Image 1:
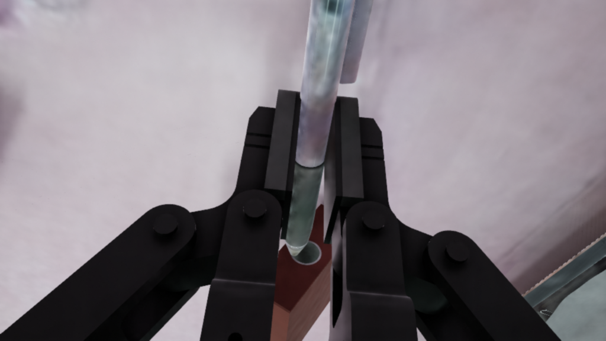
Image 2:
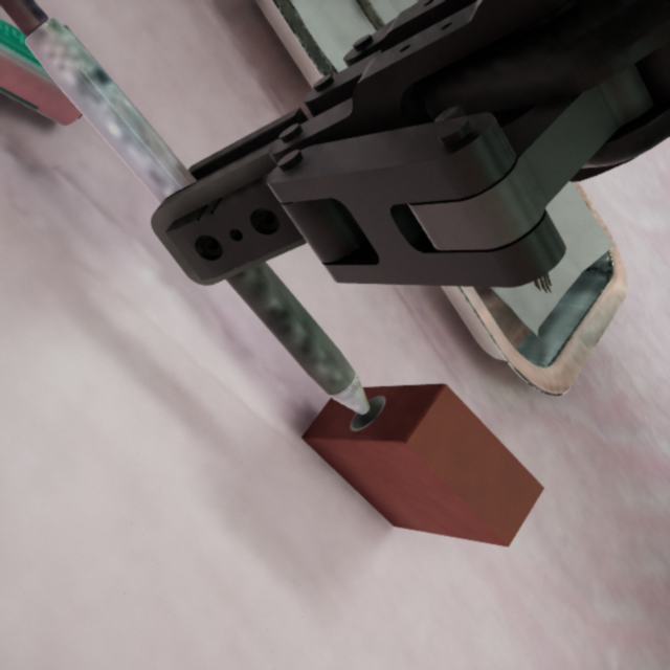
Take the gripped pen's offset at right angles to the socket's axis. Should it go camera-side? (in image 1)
No.

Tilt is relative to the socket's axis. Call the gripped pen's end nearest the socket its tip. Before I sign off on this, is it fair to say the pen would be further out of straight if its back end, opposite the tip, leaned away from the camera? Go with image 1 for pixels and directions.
No

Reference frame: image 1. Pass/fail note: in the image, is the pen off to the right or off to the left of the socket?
Off to the left

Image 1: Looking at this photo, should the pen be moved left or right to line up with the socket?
It should be moved right.

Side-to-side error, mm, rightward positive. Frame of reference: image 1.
-4.6 mm
